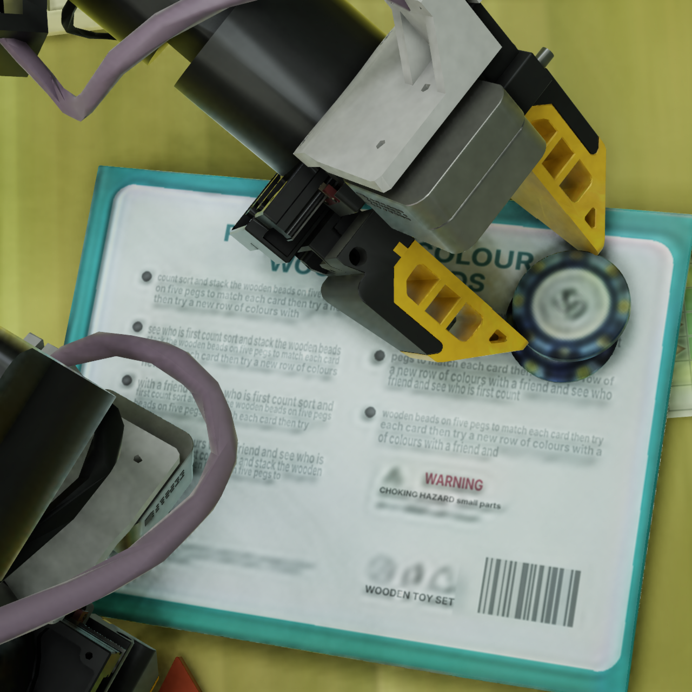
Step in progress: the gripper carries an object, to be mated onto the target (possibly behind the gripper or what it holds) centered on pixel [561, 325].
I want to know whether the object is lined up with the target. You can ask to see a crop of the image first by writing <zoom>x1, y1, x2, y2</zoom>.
<zoom>432, 200, 692, 460</zoom>
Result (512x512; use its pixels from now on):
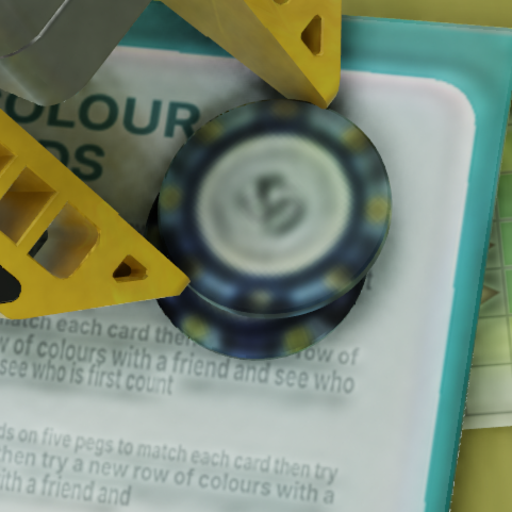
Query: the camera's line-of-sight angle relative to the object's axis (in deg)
24°
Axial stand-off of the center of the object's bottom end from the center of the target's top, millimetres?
Hard to tell when looking along the axis: about 0 to 48 mm. A side view would settle it.
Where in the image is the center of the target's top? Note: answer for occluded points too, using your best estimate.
(255, 246)
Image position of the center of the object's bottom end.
(275, 211)
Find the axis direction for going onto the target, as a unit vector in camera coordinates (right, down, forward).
[0.16, 0.16, 0.97]
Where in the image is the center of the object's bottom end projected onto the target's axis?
(255, 232)
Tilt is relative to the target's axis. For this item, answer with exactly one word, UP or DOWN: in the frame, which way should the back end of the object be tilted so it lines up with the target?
DOWN
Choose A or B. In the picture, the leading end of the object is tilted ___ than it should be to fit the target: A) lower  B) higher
A
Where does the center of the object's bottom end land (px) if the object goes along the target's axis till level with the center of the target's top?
(275, 226)
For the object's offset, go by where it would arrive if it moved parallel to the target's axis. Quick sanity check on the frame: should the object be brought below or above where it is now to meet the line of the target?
Below
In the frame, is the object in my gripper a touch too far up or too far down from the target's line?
up
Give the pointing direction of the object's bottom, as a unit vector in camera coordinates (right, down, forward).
[0.28, 0.35, 0.89]
